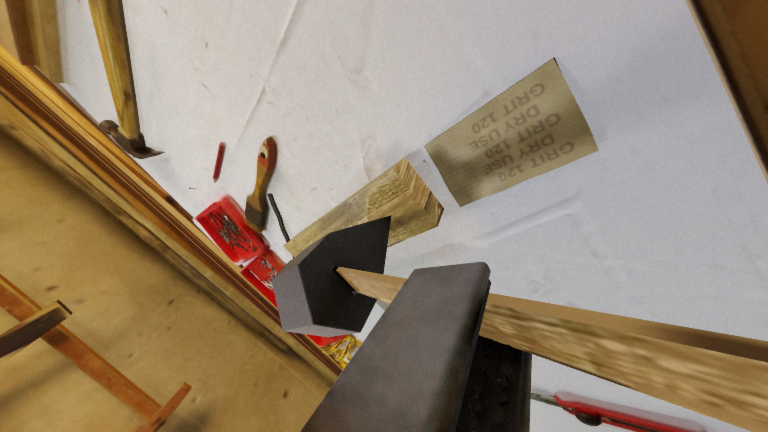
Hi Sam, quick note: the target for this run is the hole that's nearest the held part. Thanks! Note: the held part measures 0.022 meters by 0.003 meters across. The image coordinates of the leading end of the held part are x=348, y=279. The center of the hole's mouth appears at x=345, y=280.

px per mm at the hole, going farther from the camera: 1.2
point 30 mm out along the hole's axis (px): x=374, y=268
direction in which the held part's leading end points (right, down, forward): [-0.55, 0.12, 0.83]
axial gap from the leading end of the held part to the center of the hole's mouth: 6.4 mm
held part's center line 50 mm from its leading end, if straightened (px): x=406, y=258
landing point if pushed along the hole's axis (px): x=342, y=282
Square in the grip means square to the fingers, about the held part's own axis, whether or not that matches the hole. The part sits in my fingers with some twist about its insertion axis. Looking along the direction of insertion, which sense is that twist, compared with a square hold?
Counterclockwise
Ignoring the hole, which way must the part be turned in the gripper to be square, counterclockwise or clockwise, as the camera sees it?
It must be turned clockwise in the gripper.
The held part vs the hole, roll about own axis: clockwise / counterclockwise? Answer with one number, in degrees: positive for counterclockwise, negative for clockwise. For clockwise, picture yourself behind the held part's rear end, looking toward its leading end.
+4
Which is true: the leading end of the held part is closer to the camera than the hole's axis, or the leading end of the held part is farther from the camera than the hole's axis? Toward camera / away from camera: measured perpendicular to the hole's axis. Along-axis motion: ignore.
closer
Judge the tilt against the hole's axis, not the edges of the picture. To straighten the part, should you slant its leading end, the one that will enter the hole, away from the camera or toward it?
toward
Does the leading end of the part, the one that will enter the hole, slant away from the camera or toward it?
away
